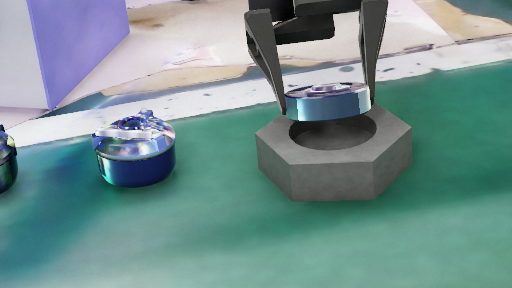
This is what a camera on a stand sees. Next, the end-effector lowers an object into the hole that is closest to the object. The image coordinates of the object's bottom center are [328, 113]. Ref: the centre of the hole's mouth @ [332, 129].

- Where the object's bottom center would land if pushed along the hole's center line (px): [329, 125]
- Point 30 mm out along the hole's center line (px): [330, 94]
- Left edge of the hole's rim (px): [288, 132]
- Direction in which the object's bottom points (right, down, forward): [0.11, 0.97, 0.20]
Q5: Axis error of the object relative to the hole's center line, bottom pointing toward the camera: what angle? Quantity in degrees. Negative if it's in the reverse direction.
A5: 16
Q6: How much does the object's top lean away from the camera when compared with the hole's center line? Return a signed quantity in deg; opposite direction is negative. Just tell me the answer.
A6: 16
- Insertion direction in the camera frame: [0.09, 0.88, 0.46]
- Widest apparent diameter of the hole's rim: 88 px
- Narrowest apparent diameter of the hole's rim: 40 px
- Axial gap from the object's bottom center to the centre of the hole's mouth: 10 mm
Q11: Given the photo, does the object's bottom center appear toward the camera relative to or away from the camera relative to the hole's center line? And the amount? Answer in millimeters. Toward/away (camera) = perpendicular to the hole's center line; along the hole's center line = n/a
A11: Away, 7 mm
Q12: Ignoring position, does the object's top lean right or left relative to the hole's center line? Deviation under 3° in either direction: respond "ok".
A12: ok
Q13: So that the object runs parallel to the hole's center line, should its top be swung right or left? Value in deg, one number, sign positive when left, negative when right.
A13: -2
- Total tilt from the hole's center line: 16°
